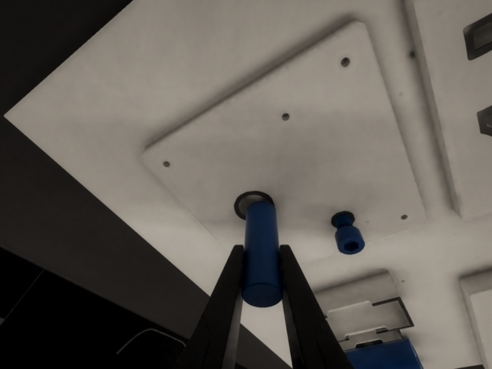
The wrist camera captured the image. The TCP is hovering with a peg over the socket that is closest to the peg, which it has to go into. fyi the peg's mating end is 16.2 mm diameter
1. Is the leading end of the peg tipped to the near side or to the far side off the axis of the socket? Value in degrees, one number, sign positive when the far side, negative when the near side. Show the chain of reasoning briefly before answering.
Leading end at [261, 212]
30 mm back along its center line: [261, 255]
If it were straight, that would be at [261, 256]
The difference has a component of 0.7 px to the near side
At about 1.49 px/mm, that's 0.7 / 1.49 = 0.5 mm
Its rear end leans asin(0.5 / 30) = 1° that way, so its leading end points to the far side
Final answer: +1

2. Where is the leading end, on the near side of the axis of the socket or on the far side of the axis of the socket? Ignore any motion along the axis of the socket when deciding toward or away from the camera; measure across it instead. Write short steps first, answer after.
Leading end at [261, 212], socket at [254, 207]
Gap along the axis ≈ 1.9 mm
Pushed straight in, it lands at [261, 209]
Its miss has a component of 2.1 px to the far side
Scale that way ≈ 1.41 px/mm
Offset = 2.1 / 1.41 = 1.5 mm
Final answer: Far side

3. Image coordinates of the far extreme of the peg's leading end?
[261, 223]

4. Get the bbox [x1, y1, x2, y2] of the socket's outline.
[238, 194, 270, 219]

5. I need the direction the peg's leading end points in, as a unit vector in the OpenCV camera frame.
[0.04, -0.56, 0.82]

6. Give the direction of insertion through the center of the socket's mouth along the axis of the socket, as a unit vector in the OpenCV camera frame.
[0.05, -0.58, 0.81]
